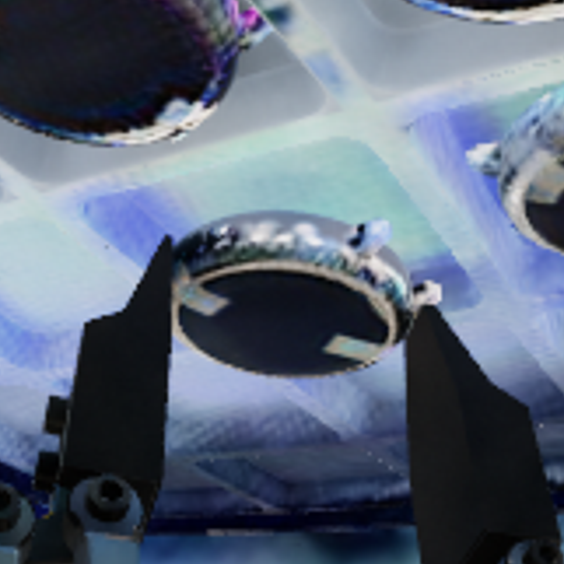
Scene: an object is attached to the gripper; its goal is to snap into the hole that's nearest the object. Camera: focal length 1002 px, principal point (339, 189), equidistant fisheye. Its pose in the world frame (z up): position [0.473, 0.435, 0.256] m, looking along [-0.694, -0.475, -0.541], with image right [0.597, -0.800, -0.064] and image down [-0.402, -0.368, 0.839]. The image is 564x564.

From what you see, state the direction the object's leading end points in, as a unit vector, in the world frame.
[-0.08, -0.03, -1.00]
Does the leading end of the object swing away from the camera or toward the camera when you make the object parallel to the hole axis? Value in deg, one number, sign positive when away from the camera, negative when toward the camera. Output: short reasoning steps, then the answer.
If it were straight, the object would be seen about 62° from end-on
It's seen about 57° from end-on
Its rear end leans 62 - 57 = 5° toward the camera, so its leading end points away from the camera
=> -5
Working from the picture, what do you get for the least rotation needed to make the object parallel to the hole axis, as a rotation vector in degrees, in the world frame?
[2, -5, 0]
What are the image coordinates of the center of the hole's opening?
(287, 260)
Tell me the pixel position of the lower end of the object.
(288, 271)
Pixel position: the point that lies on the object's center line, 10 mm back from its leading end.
(284, 318)
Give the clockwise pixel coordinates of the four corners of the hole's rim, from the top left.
(58, 205), (360, 132), (494, 307), (238, 345)
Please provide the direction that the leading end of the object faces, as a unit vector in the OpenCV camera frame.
[0.04, -0.79, 0.61]
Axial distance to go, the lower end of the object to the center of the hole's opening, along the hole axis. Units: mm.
2.2 mm
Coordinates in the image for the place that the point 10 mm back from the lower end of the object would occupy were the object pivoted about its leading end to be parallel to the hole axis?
(283, 320)
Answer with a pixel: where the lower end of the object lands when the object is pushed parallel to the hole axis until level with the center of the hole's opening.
(289, 260)
